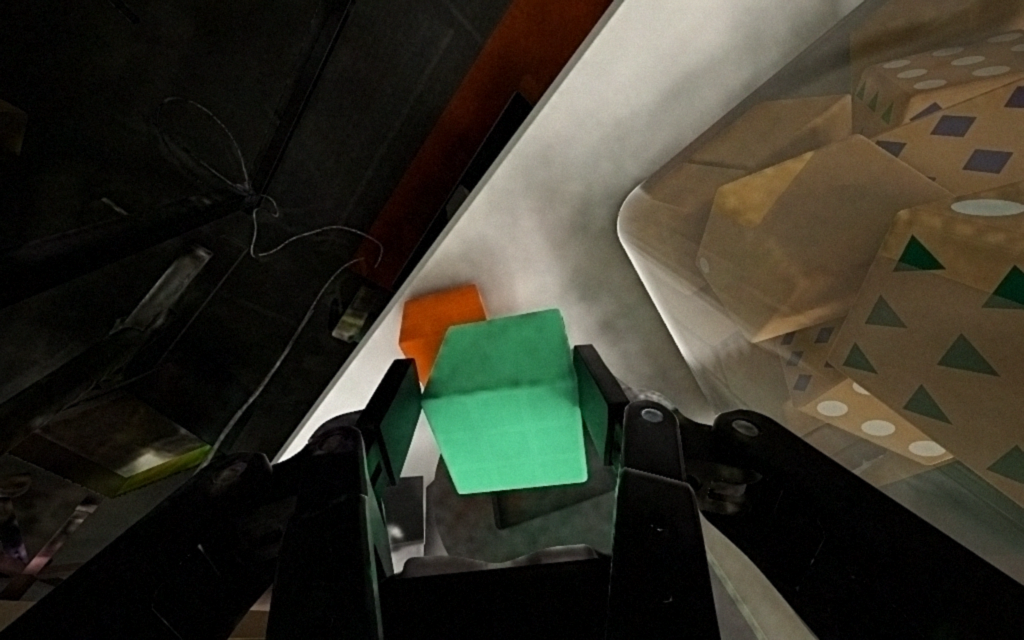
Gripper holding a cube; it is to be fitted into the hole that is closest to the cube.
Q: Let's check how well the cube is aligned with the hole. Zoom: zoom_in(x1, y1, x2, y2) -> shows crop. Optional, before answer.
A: zoom_in(350, 230, 710, 590)
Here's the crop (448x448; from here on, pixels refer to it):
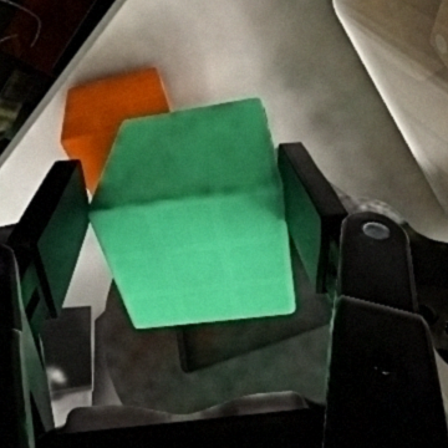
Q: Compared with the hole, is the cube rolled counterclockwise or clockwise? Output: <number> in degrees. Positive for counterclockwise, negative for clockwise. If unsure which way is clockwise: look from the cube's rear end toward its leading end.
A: -11.6
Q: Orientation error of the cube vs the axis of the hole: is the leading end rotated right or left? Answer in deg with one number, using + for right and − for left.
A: -4.7
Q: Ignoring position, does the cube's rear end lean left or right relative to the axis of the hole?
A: Right
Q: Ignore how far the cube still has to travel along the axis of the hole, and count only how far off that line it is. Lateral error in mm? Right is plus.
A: -7.8 mm
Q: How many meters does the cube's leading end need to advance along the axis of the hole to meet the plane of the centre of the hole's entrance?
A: 0.0177 m
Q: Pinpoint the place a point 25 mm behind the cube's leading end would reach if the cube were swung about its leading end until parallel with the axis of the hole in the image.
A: (196,223)
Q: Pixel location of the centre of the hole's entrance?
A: (240,278)
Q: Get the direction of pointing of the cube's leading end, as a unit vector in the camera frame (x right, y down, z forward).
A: [0.21, 0.85, 0.48]
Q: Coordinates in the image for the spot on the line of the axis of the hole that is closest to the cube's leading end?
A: (231,255)
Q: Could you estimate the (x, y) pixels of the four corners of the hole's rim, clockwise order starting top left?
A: (164,247), (283,206), (341,319), (181,376)
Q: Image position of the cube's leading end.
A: (213,260)
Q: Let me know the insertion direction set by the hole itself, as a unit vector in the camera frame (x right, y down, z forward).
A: [0.27, 0.79, 0.55]
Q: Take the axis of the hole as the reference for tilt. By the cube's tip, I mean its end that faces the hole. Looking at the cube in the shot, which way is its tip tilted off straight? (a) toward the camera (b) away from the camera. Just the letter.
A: a
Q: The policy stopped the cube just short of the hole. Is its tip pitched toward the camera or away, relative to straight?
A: Its tip is pitched toward the camera.
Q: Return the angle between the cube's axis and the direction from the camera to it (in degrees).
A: 40.1
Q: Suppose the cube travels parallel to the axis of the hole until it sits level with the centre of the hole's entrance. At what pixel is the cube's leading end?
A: (223,283)
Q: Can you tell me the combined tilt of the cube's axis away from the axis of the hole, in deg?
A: 6.3
